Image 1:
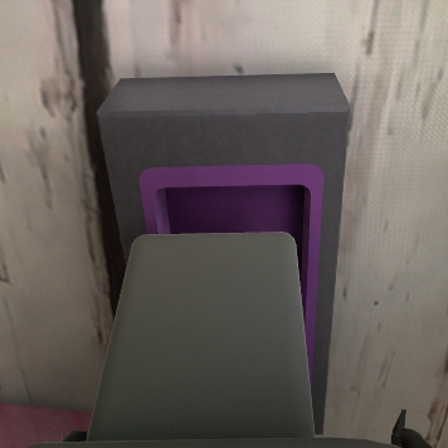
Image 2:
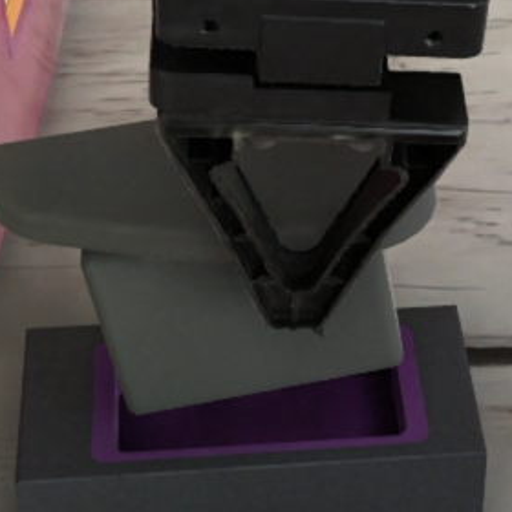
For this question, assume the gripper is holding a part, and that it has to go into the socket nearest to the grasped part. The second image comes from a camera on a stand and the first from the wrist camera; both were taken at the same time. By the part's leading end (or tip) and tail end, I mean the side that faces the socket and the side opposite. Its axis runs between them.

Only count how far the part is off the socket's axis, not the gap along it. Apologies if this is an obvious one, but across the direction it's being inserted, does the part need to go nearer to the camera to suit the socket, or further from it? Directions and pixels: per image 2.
nearer
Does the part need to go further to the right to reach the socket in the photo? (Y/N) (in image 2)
N
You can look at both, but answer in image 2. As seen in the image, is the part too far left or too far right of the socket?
Too far right
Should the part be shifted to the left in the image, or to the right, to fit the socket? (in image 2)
It should be shifted to the left.
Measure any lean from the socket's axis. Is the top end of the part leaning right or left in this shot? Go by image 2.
Left.
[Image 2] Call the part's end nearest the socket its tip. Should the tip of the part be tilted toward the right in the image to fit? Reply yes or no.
no
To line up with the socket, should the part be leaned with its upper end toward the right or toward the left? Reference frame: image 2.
Its upper end should be leaned toward the right.
